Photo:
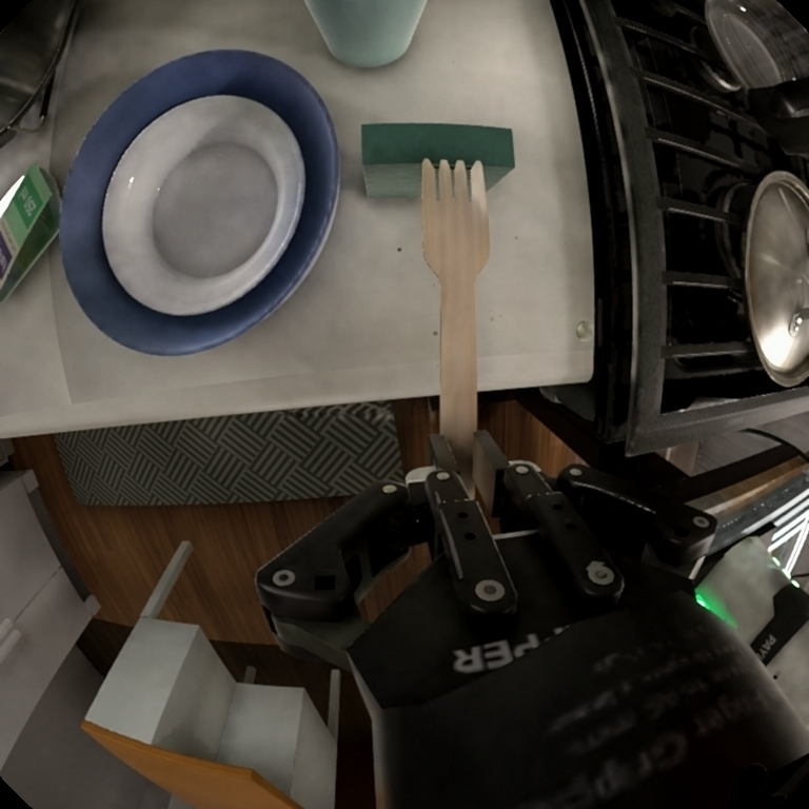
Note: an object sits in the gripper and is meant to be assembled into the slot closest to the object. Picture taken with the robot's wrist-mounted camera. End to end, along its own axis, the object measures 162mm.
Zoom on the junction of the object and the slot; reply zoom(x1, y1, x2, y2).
zoom(290, 120, 590, 420)
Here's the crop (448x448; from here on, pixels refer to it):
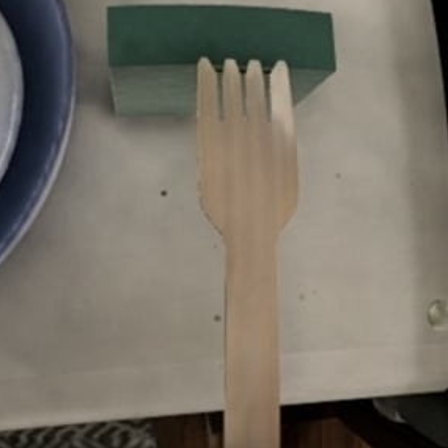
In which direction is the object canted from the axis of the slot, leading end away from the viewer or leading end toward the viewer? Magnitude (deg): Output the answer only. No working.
away, 3°
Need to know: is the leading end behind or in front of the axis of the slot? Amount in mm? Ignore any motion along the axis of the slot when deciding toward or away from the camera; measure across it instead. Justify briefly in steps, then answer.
Leading end at [242, 59], slot at [243, 71]
Gap along the axis ≈ 1.8 mm
Pushed straight in, it lands at [242, 54]
Its miss has a component of 17.2 px toward the viewer
Scale that way ≈ 1.01 px/mm
Offset = 17.2 / 1.01 = 17.0 mm
=> in front, 17.0 mm
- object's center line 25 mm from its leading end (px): [246, 139]
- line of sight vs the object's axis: 68°
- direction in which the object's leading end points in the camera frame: [-0.03, -0.97, -0.25]
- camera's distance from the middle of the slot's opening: 19.0 cm
